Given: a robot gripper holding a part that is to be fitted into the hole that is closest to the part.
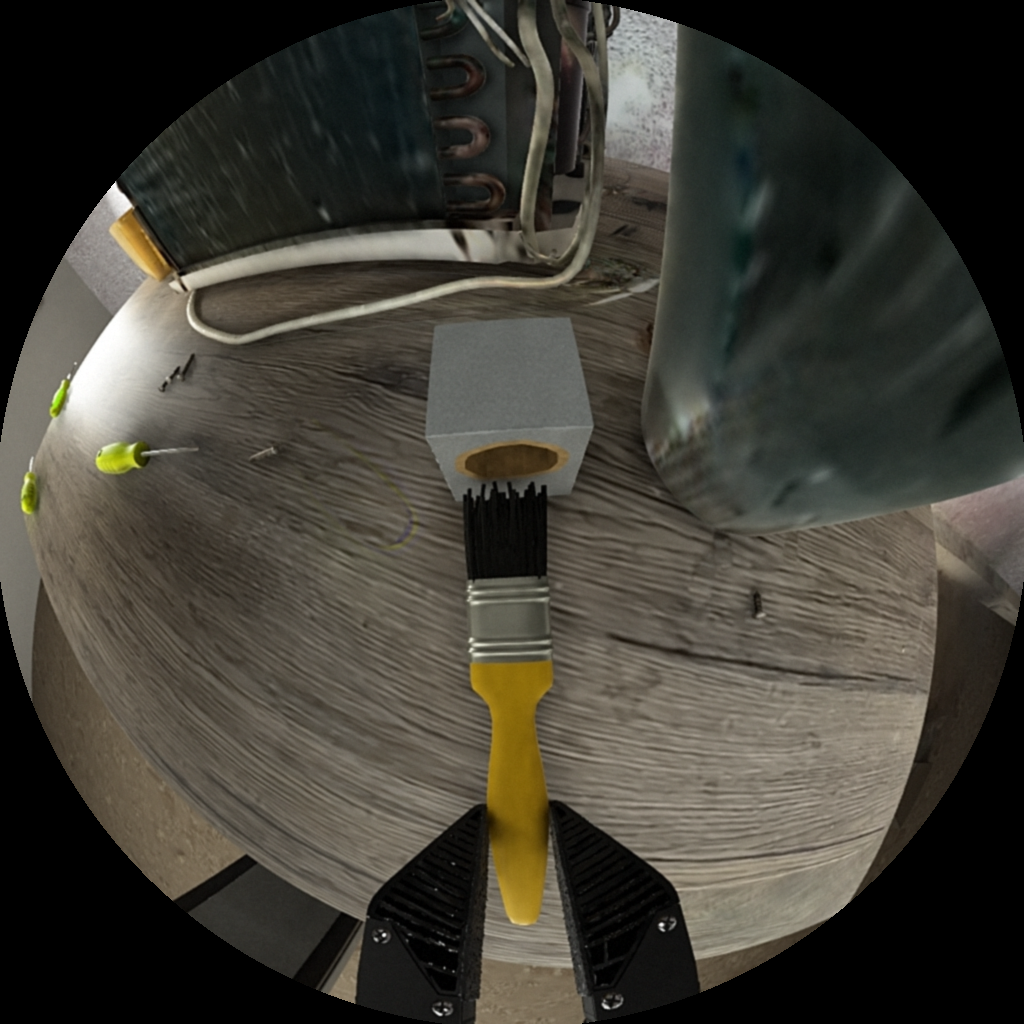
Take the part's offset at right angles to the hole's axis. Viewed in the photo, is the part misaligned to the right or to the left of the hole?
Left
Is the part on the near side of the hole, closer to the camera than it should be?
No
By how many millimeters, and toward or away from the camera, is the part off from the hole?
7.8 mm away from the camera.
